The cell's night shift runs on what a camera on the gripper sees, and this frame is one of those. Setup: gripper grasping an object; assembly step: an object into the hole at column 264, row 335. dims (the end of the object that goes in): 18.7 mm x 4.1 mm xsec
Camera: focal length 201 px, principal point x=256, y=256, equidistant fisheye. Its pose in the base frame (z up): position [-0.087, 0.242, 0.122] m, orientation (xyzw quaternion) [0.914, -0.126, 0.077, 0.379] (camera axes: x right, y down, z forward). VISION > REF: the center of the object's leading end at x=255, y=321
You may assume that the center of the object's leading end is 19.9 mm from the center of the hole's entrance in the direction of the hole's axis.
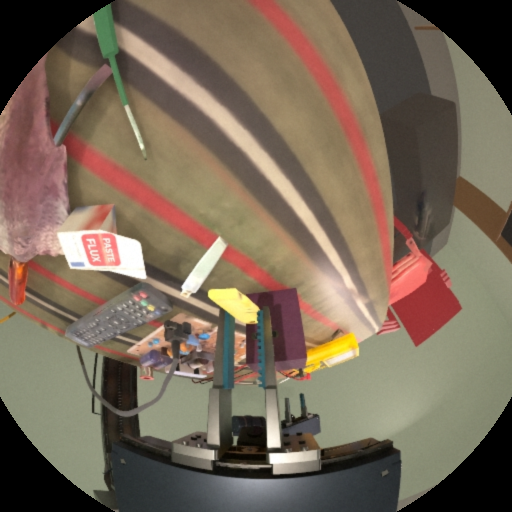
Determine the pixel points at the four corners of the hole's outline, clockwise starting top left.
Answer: x=253, y=333, x=275, y=331, x=276, y=337, x=253, y=339

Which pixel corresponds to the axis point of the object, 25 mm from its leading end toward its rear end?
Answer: x=249, y=316

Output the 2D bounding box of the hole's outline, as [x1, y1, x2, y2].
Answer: [253, 331, 276, 339]

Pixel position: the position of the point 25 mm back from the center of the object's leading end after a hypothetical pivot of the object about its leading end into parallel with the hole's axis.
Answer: x=249, y=307

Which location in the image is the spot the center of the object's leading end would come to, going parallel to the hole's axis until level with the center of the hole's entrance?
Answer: x=258, y=330

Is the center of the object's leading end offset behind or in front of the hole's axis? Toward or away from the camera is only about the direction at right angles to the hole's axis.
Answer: Behind

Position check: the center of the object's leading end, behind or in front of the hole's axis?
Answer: Behind

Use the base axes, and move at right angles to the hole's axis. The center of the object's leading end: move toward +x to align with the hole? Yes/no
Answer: Yes

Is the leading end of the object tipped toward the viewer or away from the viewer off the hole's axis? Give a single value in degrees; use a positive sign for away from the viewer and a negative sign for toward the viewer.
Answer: 16

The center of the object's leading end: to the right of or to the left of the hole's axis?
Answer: Left

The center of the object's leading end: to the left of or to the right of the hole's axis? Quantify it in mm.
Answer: 3.4 mm left

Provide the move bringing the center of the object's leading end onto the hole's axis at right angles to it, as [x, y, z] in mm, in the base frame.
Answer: [4.1, 0.0, 6.8]

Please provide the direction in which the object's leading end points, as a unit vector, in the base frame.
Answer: [0.06, -0.96, -0.29]
